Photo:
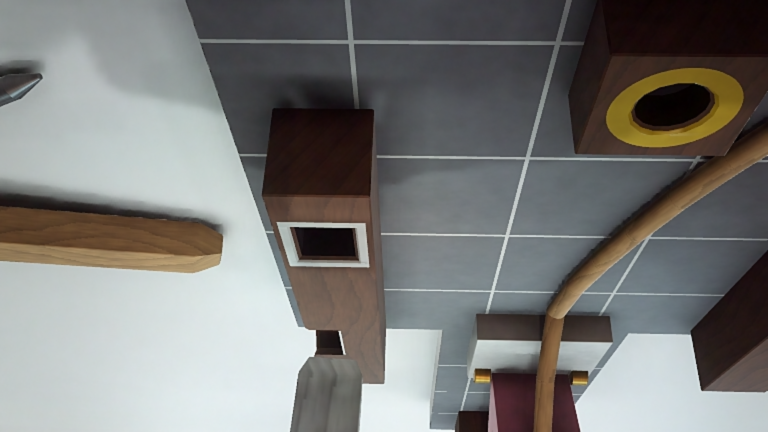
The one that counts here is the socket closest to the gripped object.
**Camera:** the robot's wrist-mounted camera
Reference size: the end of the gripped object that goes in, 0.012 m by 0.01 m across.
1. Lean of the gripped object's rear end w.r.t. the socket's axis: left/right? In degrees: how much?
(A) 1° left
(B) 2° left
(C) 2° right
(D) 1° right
B
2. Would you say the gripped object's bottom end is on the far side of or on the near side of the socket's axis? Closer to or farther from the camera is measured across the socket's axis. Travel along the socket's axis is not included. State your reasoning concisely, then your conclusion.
Leading end at [333, 372], socket at [325, 245]
Gap along the axis ≈ 25.4 mm
Pushed straight in, it lands at [341, 235]
Its miss has a component of 11.7 px to the near side
Scale that way ≈ 2.49 px/mm
Offset = 11.7 / 2.49 = 4.7 mm
Final answer: Near side
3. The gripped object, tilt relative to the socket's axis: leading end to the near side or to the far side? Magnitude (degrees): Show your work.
If it were straight, the gripped object would be seen about 73° from end-on
It's seen about 62° from end-on
Its rear end leans 73 - 62 = 11° to the near side, so its leading end points to the far side
Final answer: Far side, 11°
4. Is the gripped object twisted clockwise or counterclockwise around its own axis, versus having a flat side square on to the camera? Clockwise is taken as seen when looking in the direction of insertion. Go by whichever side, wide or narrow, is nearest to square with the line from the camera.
Counterclockwise
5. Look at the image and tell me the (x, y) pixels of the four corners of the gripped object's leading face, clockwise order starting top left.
[305, 354], [359, 358], [358, 389], [307, 385]
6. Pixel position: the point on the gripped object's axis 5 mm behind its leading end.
[329, 400]
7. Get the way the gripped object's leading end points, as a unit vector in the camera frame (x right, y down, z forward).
[0.05, -0.76, 0.64]
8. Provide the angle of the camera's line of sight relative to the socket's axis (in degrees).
63°
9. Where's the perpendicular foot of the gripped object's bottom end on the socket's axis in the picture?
[315, 380]
